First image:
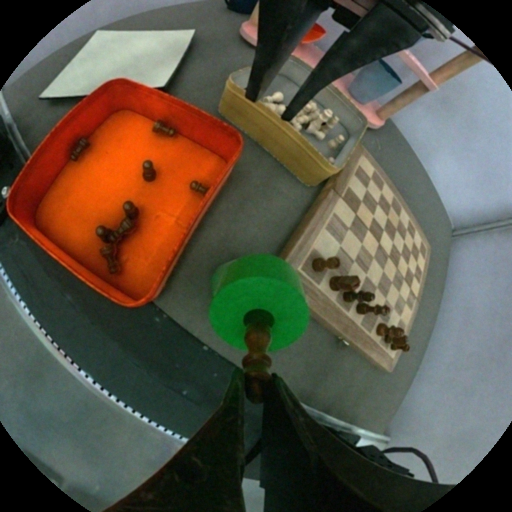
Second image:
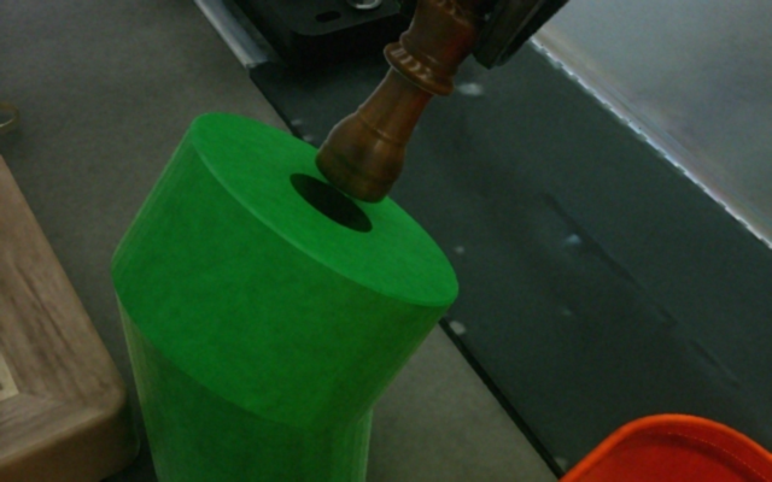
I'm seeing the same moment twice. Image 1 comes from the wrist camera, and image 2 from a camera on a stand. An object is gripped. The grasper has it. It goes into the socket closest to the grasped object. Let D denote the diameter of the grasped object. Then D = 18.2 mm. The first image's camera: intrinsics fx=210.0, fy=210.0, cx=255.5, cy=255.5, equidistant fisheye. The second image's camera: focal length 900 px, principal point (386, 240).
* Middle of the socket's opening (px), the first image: (258, 321)
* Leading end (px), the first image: (257, 331)
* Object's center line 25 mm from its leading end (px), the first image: (257, 357)
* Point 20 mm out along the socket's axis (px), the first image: (257, 342)
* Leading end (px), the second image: (348, 179)
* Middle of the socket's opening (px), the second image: (331, 202)
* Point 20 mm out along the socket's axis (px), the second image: (381, 128)
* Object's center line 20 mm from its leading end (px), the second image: (395, 106)
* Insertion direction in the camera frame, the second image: [-0.55, 0.78, 0.29]
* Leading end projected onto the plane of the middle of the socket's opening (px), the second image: (336, 197)
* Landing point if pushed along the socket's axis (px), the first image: (258, 326)
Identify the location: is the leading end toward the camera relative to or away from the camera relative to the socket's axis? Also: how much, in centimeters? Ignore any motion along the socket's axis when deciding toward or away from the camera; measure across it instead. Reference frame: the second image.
Away, 0.54 cm
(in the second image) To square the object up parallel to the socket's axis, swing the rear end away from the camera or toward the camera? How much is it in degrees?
Away, 6°
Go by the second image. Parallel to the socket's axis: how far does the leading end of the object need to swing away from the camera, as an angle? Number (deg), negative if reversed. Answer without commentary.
-6
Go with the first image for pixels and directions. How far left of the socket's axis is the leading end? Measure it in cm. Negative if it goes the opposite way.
0.02
